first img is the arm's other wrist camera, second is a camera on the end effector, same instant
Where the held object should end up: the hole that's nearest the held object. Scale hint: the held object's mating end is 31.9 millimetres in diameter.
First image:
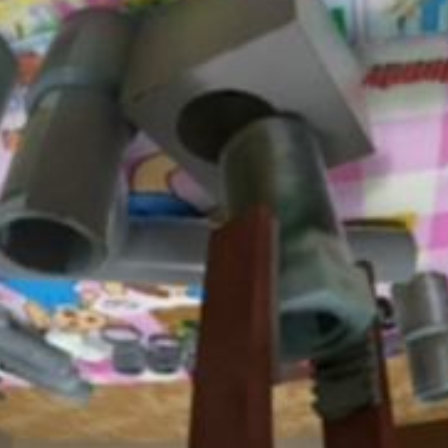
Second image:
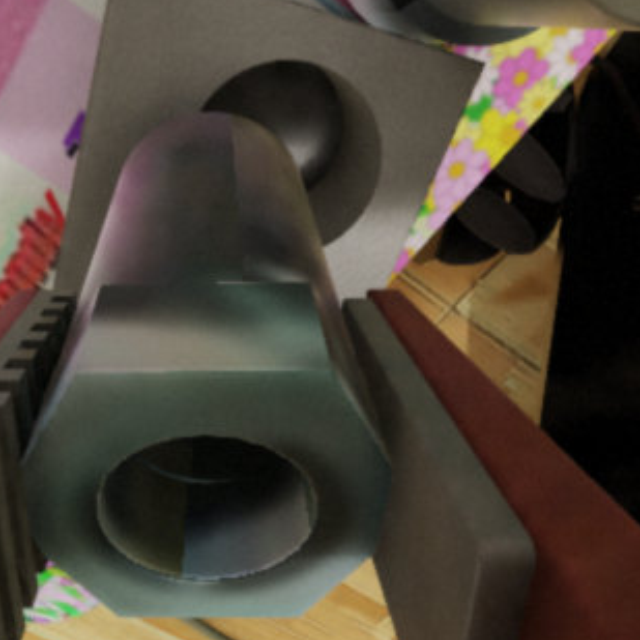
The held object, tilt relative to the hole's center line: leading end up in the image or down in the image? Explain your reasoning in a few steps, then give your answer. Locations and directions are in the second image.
Leading end at [210, 206]
50 mm back along its center line: [208, 404]
If it were straight, that would be at [206, 345]
The difference has a component of 61.8 px down in the image
At about 8.41 px/mm, that's 61.8 / 8.41 = 7.3 mm
Its back end leans asin(7.3 / 50) = 8° that way, so its leading end points up in the image
Answer: up

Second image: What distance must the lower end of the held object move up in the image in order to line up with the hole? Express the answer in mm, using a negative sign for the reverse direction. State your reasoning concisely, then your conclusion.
Leading end at [210, 206], hole at [283, 165]
Gap along the axis ≈ 7.3 mm
Pushed straight in, it lands at [211, 195]
Its miss has a component of 29.8 px down in the image
Scale that way ≈ 5.55 px/mm
Offset = 29.8 / 5.55 = 5.4 mm
Answer: 5.4

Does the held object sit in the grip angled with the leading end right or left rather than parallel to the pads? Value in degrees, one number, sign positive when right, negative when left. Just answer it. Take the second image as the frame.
0
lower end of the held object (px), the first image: [269, 156]
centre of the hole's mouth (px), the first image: [229, 130]
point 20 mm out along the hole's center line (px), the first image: [227, 178]
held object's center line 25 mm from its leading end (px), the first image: [280, 214]
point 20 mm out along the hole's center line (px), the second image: [296, 194]
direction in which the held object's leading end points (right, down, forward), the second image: [0.01, -0.57, 0.82]
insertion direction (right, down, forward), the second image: [0.01, -0.44, 0.90]
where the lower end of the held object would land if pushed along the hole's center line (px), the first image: [268, 140]
